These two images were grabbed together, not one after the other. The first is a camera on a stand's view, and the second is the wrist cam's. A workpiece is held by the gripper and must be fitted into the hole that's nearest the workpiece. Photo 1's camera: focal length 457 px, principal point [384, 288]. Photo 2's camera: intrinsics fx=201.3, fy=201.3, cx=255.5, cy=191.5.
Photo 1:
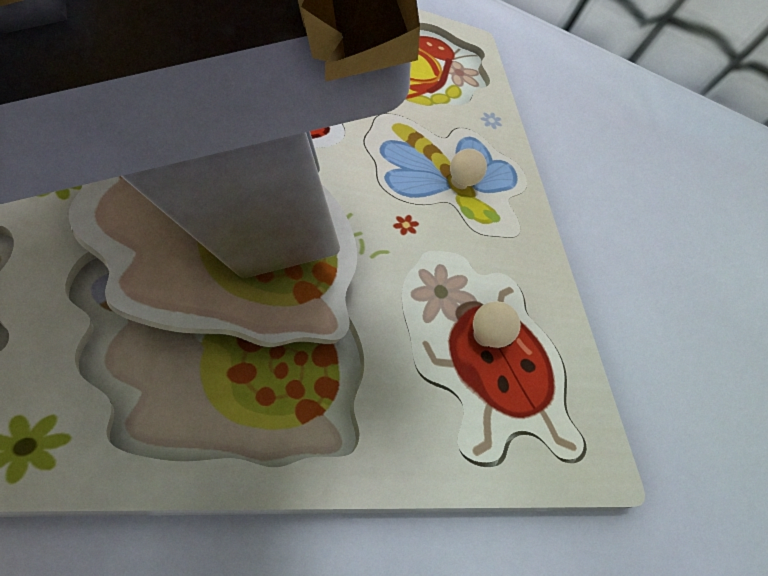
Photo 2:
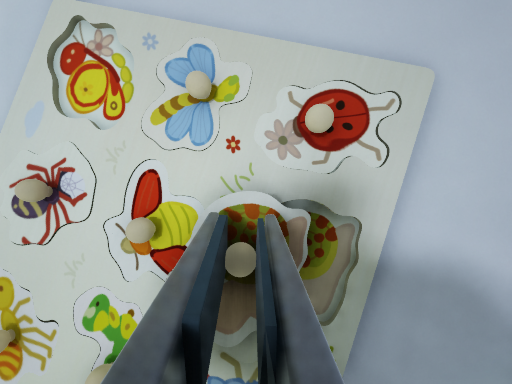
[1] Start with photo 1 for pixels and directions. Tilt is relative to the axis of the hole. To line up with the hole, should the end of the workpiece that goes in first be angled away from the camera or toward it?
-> toward
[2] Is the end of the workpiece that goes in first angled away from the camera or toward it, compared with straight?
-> away
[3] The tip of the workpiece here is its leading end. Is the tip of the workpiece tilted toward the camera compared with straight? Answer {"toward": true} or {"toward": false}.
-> {"toward": false}
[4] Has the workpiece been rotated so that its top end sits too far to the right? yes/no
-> yes
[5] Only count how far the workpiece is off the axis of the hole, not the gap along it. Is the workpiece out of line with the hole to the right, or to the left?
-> left
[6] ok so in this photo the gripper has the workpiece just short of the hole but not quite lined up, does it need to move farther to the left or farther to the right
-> farther to the right
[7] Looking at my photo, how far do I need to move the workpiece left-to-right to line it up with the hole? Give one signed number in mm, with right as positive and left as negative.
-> +1.1 mm
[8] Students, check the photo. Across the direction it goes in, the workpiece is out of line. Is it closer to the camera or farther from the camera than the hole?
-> Farther
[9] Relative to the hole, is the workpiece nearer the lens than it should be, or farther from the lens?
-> Farther
